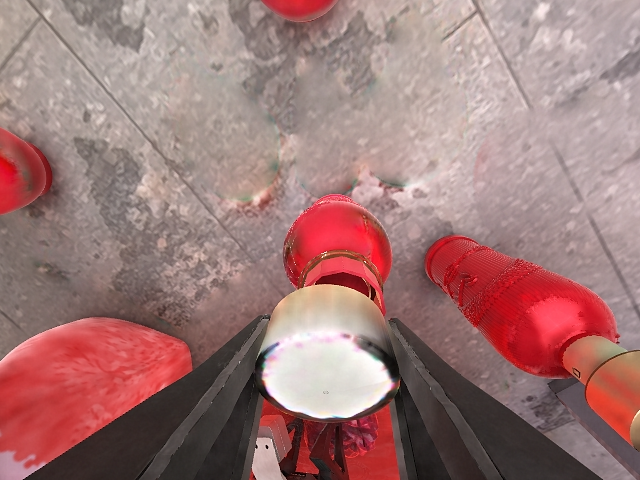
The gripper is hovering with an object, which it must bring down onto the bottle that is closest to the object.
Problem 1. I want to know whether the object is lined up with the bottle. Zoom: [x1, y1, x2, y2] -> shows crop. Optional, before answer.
[230, 250, 420, 440]
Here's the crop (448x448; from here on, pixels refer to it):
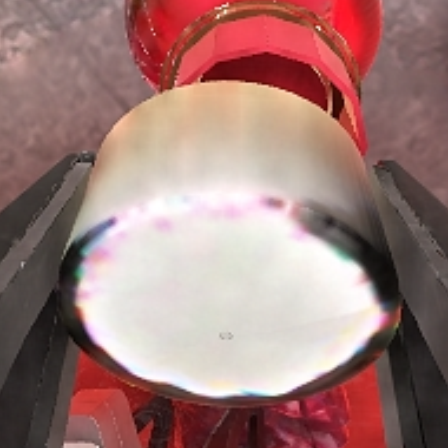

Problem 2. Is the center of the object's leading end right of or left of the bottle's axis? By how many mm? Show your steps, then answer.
Leading end at [229, 186], bottle at [263, 142]
Gap along the axis ≈ 14.9 mm
Pushed straight on, it lands at [230, 140]
Its miss has a component of 32.5 px left
Scale that way ≈ 5.14 px/mm
Offset = 32.5 / 5.14 = 6.3 mm
Final answer: left, 6.3 mm

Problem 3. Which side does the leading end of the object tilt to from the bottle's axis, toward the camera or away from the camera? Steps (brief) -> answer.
If it were straight, the object would be seen about 35° from end-on
It's seen about 48° from end-on
Its rear end leans 48 - 35 = 13° away from the camera, so its leading end points toward the camera
Final answer: toward

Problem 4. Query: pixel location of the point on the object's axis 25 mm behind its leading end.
[224, 337]

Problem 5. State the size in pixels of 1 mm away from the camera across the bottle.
4.6

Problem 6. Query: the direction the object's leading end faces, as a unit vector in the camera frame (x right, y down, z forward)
[0.05, -0.46, 0.89]

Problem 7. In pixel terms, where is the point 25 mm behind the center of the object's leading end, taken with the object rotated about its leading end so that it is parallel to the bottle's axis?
[225, 306]
